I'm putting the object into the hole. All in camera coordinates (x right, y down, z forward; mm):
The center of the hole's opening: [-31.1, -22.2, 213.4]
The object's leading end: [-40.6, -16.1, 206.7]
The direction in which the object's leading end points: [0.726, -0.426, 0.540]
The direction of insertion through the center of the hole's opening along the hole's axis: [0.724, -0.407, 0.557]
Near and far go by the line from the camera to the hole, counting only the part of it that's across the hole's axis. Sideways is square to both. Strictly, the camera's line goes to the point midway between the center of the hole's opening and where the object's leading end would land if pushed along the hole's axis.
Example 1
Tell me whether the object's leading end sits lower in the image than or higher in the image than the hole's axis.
lower
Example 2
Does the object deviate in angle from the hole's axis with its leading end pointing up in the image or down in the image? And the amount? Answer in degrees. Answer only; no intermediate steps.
up, 1°
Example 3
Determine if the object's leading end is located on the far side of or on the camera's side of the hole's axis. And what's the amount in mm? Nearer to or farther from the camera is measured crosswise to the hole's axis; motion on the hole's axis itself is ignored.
far side, 1 mm
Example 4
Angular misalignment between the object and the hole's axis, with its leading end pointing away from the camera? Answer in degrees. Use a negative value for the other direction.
-1
